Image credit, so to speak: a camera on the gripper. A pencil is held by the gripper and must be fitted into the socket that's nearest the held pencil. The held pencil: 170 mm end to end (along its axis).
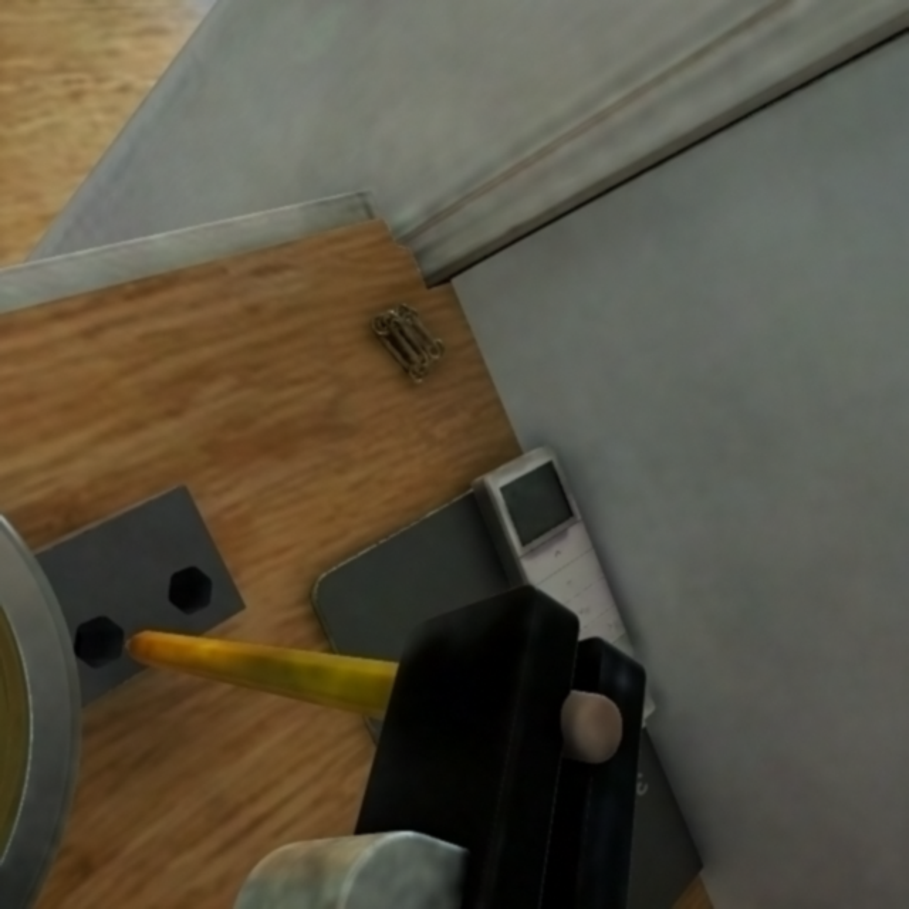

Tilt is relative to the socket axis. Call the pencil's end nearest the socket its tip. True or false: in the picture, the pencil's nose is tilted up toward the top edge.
True
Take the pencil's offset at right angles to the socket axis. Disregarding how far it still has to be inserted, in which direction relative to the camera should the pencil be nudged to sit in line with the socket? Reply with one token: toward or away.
toward
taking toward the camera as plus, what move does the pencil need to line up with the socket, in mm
+3.1 mm
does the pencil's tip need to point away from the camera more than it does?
no
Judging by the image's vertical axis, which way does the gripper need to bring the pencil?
Up
